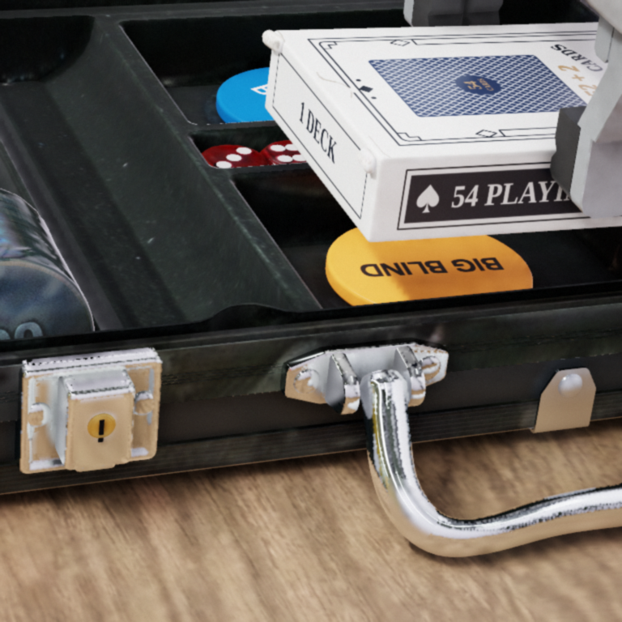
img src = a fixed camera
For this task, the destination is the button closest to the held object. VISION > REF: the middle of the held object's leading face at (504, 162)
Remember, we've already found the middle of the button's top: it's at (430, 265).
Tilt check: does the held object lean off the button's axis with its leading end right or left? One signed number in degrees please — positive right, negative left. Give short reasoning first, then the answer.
Leading end at (504, 162)
10 mm back along its center line: (511, 120)
If it were straight, that would be at (510, 120)
The difference has a component of 1.1 px right
At about 4.65 px/mm, that's 1.1 / 4.65 = 0.2 mm
Its tail end leans asin(0.2 / 10) = 1° that way, so its leading end points left
Final answer: -1
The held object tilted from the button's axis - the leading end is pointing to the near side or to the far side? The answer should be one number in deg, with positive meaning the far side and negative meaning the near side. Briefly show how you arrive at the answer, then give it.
If it were straight, the held object would be seen about 66° from end-on
It's seen about 66° from end-on
Its tail end leans 66 - 66 = 0°
Final answer: 0
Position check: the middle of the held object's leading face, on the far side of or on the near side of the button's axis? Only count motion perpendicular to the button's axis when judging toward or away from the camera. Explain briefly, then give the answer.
Leading end at (504, 162), button at (430, 265)
Gap along the axis ≈ 36.6 mm
Pushed straight on, it lands at (481, 308)
Its miss has a component of 35.3 px to the near side
Scale that way ≈ 2.02 px/mm
Offset = 35.3 / 2.02 = 17.5 mm
Final answer: near side
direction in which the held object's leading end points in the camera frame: [-0.12, 0.86, 0.49]
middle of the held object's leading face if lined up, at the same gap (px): (450, 122)
